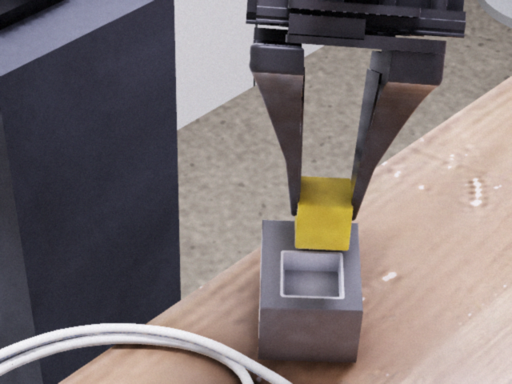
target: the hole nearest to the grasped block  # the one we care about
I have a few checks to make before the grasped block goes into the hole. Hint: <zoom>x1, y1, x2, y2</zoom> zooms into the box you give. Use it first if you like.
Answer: <zoom>230, 160, 400, 330</zoom>
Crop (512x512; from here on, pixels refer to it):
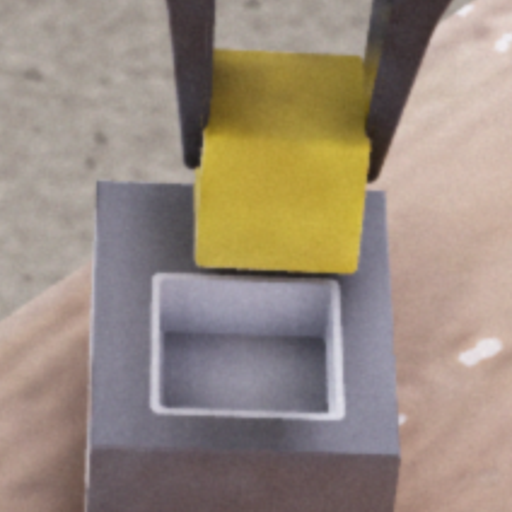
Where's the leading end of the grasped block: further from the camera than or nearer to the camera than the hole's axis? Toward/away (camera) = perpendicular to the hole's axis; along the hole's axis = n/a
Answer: further
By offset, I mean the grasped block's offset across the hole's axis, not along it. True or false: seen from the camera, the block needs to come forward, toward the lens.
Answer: True
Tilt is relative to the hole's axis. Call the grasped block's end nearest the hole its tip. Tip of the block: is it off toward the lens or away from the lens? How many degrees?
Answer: Toward the lens, 9.1°
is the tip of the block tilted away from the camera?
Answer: no
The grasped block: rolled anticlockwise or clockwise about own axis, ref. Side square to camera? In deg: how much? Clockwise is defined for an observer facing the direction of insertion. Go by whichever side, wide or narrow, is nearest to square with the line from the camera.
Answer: 4.4° anticlockwise
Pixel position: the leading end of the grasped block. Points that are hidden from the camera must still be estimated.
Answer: [274, 224]
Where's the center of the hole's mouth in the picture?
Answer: [246, 345]
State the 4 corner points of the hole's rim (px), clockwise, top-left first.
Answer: [159, 278], [331, 284], [336, 414], [158, 407]
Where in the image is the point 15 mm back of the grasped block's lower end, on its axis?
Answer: [281, 146]
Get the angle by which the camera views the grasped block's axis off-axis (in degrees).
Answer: 53.6
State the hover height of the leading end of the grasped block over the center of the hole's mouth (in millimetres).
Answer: 5.2
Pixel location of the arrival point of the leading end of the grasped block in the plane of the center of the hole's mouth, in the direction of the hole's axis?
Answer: [271, 247]
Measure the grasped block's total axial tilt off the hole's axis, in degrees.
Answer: 9.1
